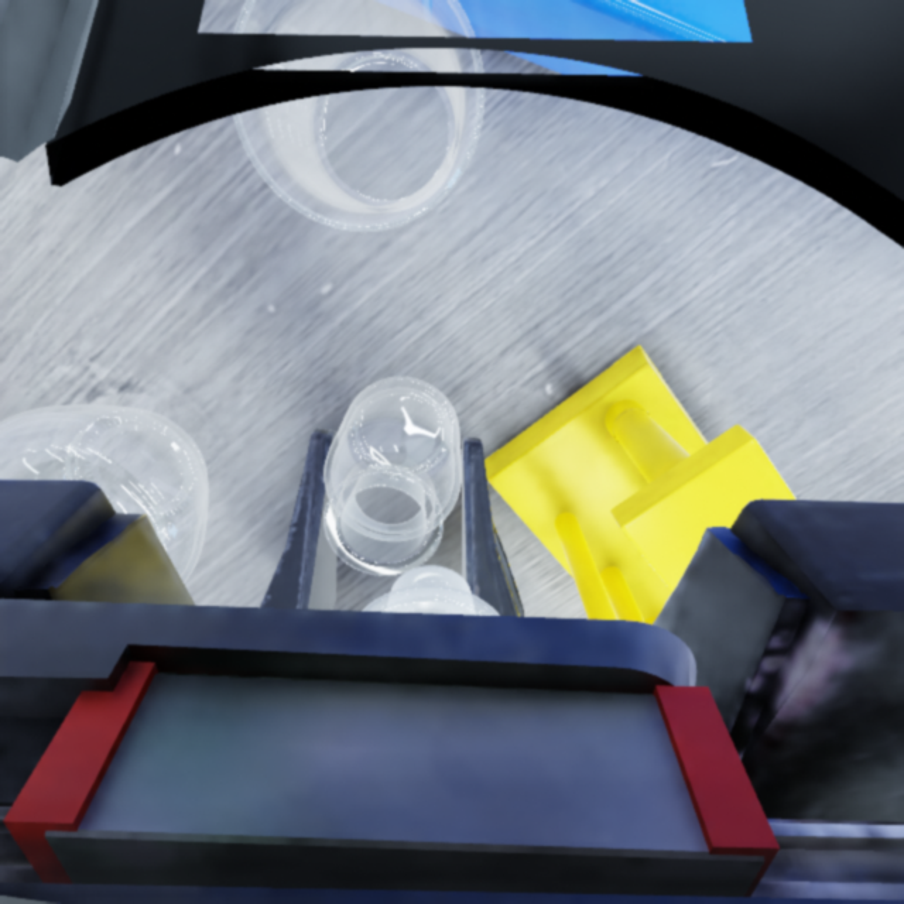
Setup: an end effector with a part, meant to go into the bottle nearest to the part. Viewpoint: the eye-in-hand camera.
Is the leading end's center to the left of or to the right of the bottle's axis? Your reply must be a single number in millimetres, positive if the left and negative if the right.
-14.9
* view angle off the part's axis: 38°
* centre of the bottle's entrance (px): (383, 526)

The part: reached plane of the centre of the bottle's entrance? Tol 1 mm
no
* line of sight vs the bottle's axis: 29°
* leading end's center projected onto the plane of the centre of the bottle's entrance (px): (432, 566)
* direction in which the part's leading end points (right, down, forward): [-0.01, -0.41, 0.91]
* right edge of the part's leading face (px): (472, 603)

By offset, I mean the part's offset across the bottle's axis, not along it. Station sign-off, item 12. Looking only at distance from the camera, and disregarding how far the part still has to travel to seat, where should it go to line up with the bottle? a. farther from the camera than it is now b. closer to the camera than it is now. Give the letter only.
b
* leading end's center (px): (431, 599)
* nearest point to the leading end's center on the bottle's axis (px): (376, 556)
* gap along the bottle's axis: 15.7 mm
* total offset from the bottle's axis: 18.6 mm
